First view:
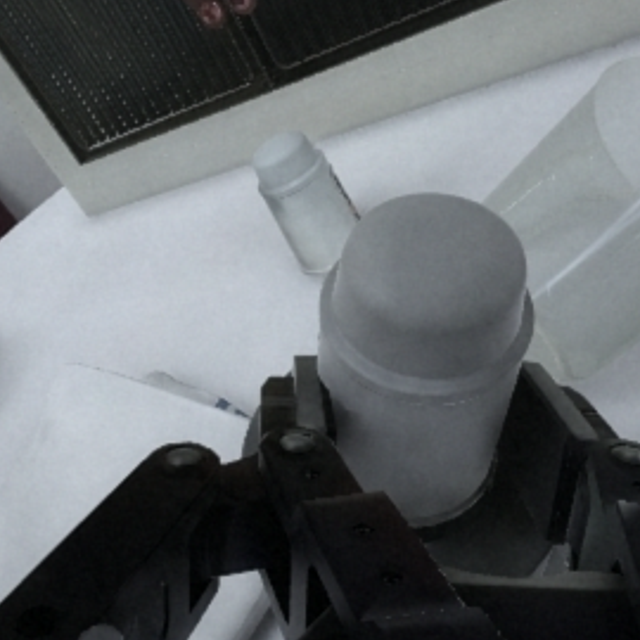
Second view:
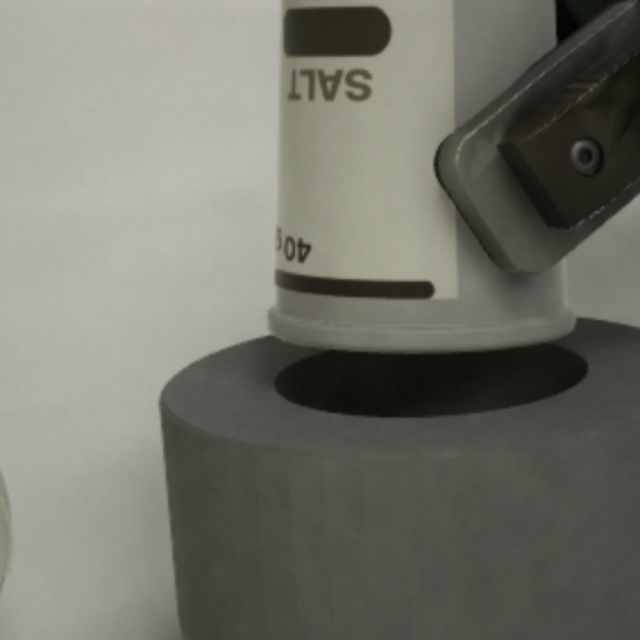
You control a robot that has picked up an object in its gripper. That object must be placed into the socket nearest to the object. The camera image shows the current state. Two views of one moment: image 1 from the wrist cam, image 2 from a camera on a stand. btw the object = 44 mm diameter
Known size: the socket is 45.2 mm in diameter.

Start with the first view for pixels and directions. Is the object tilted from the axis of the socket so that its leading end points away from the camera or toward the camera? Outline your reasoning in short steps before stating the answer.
Leading end at [399, 440]
50 mm back along its center line: [424, 318]
If it were straight, that would be at [404, 299]
The difference has a component of 17.0 px toward the camera
At about 3.99 px/mm, that's 17.0 / 3.99 = 4.3 mm
Its tail end leans asin(4.3 / 50) = 5° that way, so its leading end points away from the camera
Answer: Away

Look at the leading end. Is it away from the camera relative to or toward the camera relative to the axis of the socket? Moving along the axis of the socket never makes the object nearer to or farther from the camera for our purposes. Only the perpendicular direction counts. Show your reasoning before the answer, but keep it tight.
The first view: leading end at [399, 440], socket at [397, 457]
The second view: leading end at [420, 331], socket at [430, 373]
Let g be the gap along the axis, d the offset away from the first view's camera, and s the offset to the right in the first view
s ≈ 0.4 mm
In the first view it looks 4.0 mm out along the axis: 0.51 g + 0.86 d = 4.0
In the second view it looks 6.0 mm out along the axis: 0.97 g - 0.09 d + 0.24 s = 6.0
Solving: g = 6.2 mm, d = 1.0 mm
Answer: Away

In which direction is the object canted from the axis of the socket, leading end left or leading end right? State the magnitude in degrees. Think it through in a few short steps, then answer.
Leading end at [399, 440]
50 mm back along its center line: [424, 318]
If it were straight, that would be at [404, 299]
The difference has a component of 20.4 px right
At about 5.5 px/mm, that's 20.4 / 5.5 = 3.7 mm
Its tail end leans asin(3.7 / 50) = 4° that way, so its leading end points left
Answer: Left, 4°
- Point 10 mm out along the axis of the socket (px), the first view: [398, 435]
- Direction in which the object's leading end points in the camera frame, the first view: [0.09, 0.57, 0.82]
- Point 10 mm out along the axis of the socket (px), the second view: [426, 305]
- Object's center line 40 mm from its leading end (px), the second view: [421, 50]
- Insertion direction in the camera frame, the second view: [0.06, 0.97, 0.23]
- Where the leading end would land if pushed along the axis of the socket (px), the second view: [422, 373]
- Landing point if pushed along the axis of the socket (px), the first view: [399, 454]
